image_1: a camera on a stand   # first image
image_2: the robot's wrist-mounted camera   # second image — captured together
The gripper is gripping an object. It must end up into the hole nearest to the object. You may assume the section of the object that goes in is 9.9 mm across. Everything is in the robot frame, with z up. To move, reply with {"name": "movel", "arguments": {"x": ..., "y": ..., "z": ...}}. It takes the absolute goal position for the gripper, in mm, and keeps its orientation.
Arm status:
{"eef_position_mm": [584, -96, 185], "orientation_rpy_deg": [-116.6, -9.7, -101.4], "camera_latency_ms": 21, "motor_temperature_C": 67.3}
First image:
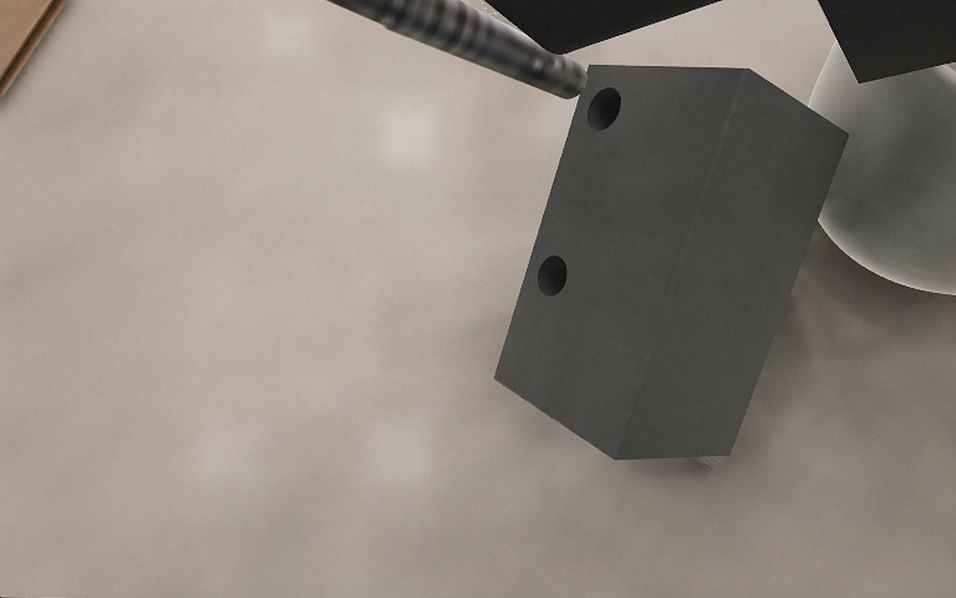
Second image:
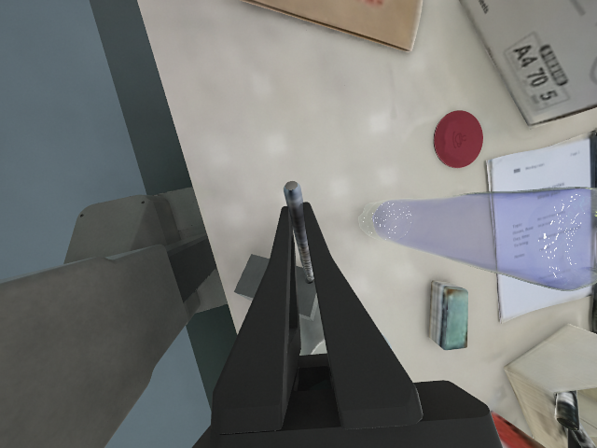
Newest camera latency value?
21 ms
